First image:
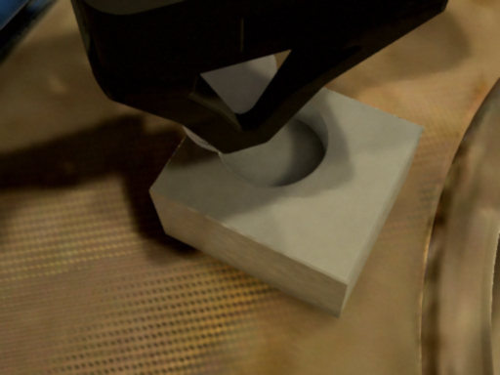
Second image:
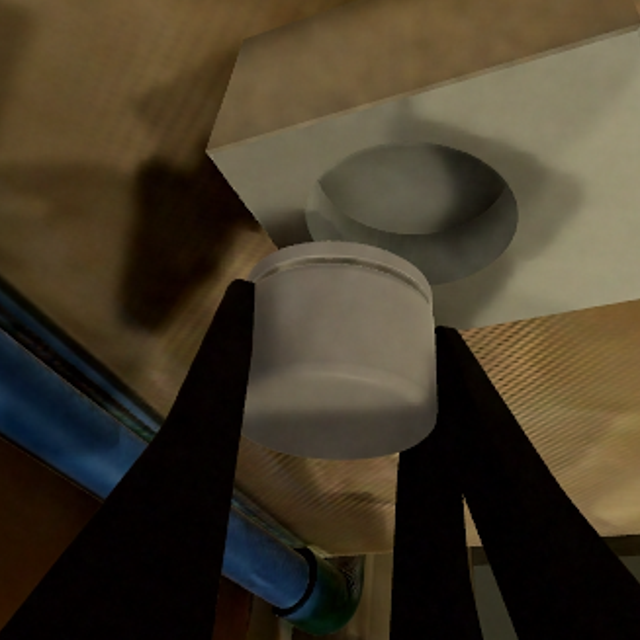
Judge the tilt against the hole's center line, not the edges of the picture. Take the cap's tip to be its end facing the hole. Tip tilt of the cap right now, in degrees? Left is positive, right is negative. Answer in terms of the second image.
+2°
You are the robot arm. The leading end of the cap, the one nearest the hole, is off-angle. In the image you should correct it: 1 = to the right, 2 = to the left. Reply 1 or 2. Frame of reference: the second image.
1
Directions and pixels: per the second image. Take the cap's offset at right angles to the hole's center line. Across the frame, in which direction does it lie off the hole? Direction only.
left
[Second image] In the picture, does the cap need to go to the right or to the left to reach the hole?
It needs to go to the right.
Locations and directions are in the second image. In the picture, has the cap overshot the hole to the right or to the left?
It has overshot to the left.
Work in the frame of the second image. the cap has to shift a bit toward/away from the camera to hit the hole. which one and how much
toward, 7.6 mm
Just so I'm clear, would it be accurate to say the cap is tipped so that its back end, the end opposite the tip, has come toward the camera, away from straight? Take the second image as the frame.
No
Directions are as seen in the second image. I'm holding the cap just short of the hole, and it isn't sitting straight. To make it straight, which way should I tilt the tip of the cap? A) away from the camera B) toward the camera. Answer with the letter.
A
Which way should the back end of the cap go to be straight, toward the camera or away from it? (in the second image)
Toward the camera, by 5°.
